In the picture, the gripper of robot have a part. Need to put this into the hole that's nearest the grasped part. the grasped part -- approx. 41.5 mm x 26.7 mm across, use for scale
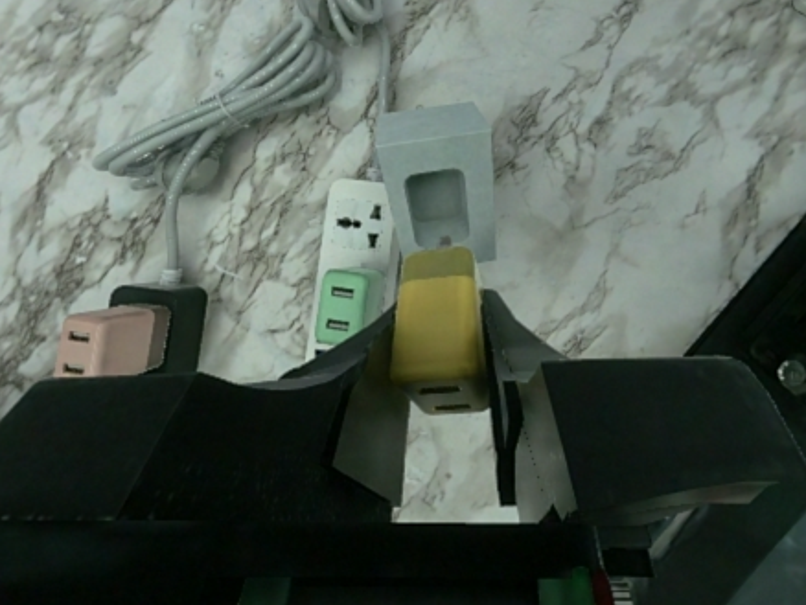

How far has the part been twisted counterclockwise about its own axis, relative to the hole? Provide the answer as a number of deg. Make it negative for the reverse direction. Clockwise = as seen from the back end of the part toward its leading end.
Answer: 7
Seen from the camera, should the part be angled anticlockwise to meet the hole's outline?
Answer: No
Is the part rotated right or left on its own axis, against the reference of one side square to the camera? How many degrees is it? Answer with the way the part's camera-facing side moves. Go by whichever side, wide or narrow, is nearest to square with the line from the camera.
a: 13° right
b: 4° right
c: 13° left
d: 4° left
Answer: c
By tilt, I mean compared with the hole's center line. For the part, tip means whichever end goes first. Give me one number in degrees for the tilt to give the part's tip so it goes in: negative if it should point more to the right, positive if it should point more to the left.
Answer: +10°
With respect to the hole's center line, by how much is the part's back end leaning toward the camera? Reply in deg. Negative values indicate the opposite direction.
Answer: -12
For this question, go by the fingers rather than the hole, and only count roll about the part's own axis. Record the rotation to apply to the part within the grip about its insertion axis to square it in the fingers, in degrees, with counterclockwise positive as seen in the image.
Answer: -6°
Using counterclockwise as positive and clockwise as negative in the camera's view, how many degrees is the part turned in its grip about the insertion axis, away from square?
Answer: +6°
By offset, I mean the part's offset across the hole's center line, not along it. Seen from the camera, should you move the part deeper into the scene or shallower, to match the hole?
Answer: Deeper
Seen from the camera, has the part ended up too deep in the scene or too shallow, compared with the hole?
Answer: Too shallow
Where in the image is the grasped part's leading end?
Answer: (448, 246)
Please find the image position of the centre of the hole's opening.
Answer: (438, 210)
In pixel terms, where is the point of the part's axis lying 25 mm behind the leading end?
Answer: (447, 296)
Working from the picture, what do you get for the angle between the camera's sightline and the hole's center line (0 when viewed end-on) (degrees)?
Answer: 32
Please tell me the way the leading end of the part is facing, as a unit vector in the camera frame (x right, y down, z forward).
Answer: [-0.01, -0.75, 0.66]
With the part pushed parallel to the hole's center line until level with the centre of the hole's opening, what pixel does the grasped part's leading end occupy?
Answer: (439, 204)
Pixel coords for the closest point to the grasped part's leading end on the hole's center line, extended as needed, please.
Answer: (447, 253)
